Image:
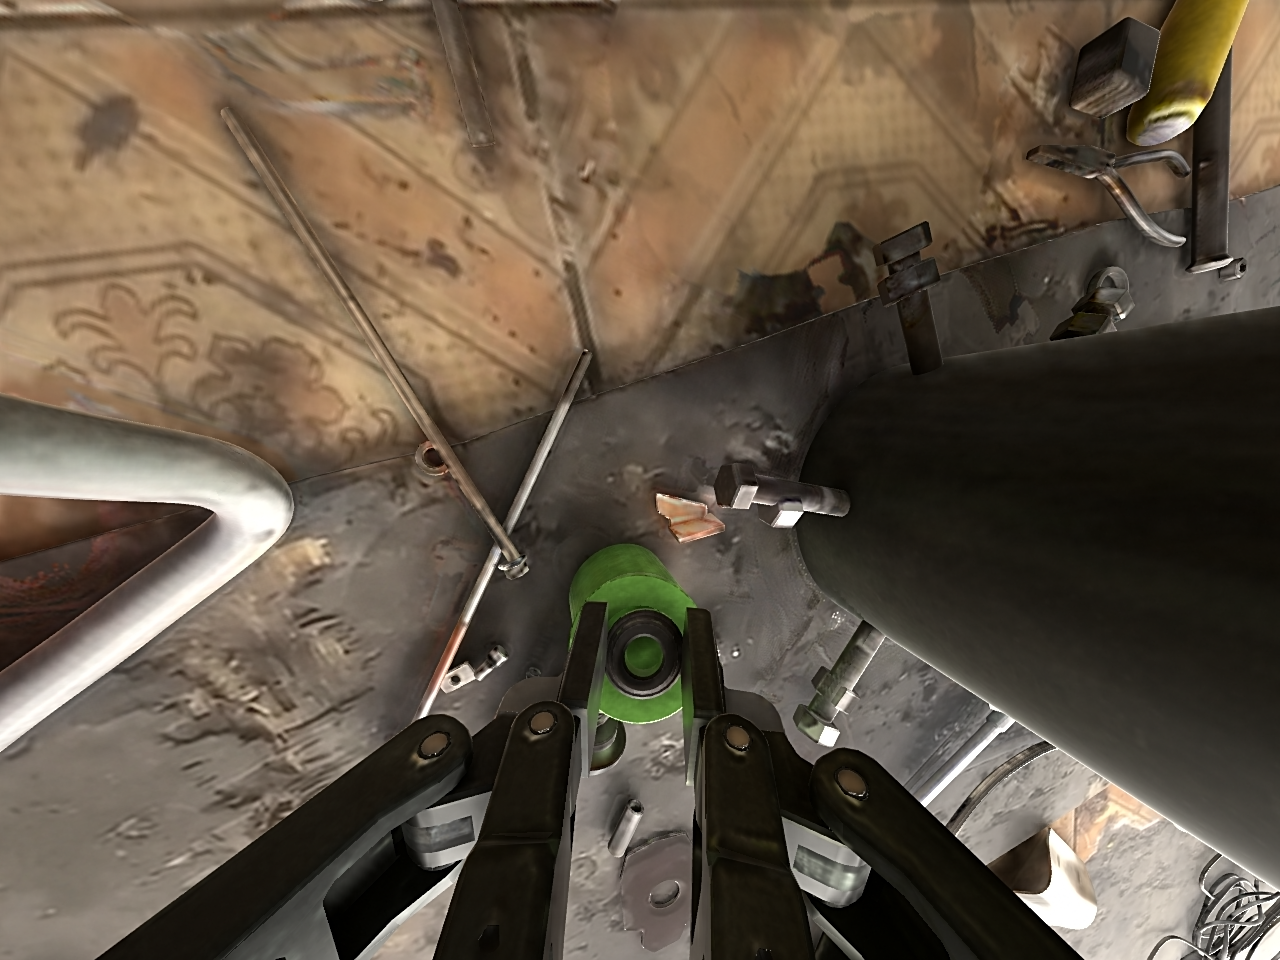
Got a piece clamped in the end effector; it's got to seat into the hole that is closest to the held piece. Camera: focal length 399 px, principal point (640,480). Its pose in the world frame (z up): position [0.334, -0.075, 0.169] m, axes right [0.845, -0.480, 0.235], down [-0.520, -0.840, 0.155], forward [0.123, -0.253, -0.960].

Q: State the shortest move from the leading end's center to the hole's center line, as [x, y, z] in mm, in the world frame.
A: [-1.5, 0.8, -0.4]
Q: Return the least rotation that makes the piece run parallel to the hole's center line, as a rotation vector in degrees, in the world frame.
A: [3, -2, 1]
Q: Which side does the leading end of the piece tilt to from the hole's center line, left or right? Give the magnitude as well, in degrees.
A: 0°
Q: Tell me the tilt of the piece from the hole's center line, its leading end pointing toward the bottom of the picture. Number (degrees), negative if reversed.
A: 3
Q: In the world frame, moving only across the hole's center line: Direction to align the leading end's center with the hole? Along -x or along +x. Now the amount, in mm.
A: 1 mm -x
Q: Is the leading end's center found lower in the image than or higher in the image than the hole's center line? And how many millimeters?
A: 0 mm
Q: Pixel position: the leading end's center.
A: (643,649)
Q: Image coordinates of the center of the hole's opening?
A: (638,647)
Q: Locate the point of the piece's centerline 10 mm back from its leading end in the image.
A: (643,656)
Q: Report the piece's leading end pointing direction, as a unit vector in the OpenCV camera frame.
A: [0.02, 0.23, 0.97]
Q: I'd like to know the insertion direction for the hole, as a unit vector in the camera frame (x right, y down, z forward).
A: [0.02, 0.17, 0.98]
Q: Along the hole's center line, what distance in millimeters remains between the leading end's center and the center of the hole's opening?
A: Unclear from nearly end-on: roughly 0 to 7 mm. A look from the side would help.
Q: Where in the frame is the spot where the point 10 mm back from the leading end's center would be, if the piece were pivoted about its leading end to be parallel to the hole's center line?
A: (643,658)
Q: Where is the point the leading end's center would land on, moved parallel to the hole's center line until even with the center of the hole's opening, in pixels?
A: (644,647)
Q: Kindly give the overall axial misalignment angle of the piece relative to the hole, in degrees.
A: 3
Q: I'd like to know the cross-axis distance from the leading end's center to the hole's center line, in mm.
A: 2
